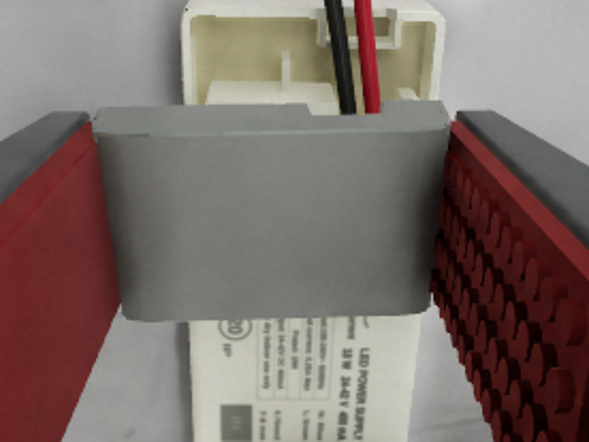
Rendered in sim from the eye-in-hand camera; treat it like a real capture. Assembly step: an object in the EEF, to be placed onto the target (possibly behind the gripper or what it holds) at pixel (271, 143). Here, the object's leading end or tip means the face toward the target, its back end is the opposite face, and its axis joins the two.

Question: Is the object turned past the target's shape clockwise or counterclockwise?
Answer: counterclockwise
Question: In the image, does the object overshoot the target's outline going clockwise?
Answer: No.
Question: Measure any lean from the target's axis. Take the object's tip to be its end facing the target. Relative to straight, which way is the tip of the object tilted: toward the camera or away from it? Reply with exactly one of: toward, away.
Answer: toward
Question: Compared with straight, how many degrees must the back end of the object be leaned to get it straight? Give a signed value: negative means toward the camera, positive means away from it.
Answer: -8°
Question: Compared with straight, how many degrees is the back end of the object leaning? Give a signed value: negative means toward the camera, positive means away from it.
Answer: +8°
